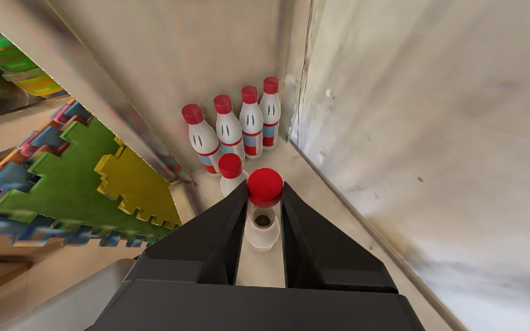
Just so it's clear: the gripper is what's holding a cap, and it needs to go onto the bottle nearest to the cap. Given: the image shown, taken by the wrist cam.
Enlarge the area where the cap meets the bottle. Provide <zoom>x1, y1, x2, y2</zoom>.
<zoom>220, 130, 320, 230</zoom>
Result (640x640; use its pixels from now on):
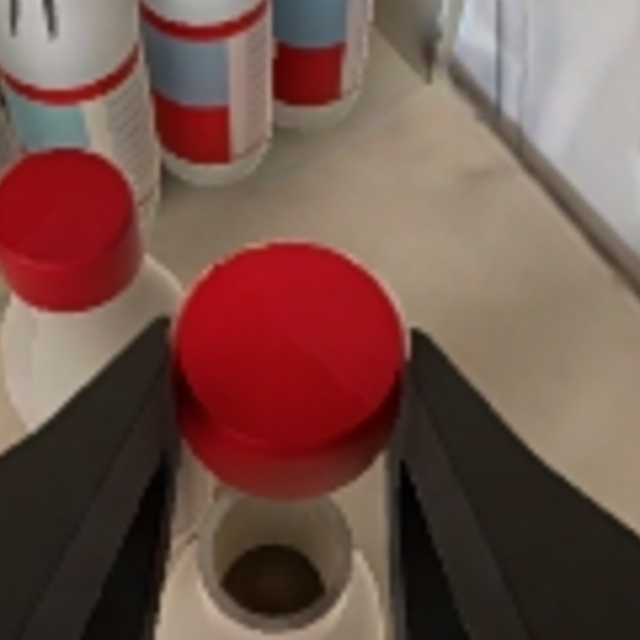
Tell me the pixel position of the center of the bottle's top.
(275, 550)
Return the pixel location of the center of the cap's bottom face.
(286, 391)
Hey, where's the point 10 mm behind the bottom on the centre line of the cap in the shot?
(289, 355)
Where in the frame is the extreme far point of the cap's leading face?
(293, 291)
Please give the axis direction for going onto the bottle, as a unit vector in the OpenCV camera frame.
[-0.03, 0.52, 0.85]
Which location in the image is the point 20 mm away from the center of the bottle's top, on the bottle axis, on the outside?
(278, 507)
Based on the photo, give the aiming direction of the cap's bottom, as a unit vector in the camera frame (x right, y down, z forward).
[-0.03, 0.51, 0.86]
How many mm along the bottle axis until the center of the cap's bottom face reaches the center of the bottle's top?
Can't tell exactly when looking along the axis: probably 21 to 37 mm. A look from the side would settle it.
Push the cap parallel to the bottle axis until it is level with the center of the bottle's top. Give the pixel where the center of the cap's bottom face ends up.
(280, 482)
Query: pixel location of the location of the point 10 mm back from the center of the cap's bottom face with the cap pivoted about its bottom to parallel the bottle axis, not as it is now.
(289, 354)
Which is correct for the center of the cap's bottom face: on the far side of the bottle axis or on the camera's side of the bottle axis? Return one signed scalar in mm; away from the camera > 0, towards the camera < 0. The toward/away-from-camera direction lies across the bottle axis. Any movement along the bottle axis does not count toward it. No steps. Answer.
+9
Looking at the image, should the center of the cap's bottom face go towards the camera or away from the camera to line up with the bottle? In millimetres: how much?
towards, 9 mm
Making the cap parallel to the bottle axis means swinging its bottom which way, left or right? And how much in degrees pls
0 degrees
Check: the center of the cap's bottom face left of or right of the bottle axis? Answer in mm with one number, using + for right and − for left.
0
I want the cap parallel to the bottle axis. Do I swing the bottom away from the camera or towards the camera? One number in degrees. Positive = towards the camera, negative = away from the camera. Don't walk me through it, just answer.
+1
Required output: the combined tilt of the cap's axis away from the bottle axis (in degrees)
1 degree
